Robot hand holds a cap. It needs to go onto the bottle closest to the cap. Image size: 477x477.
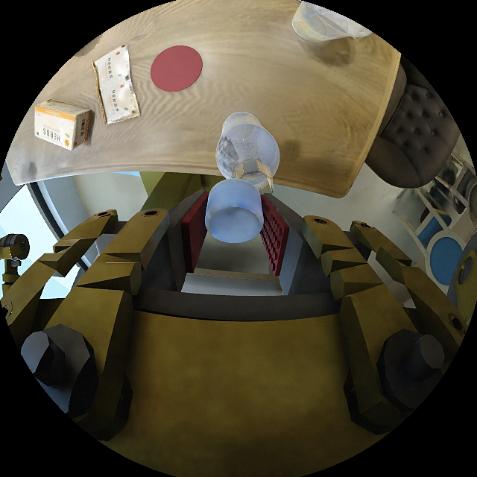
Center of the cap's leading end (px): (234, 199)
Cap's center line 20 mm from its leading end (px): (234, 223)
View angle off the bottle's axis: 31°
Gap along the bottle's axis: 10.2 mm
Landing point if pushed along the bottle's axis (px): (234, 191)
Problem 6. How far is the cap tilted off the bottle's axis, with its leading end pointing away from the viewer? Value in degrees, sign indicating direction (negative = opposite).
-3
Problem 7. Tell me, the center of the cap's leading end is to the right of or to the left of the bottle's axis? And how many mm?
Left, 13.5 mm
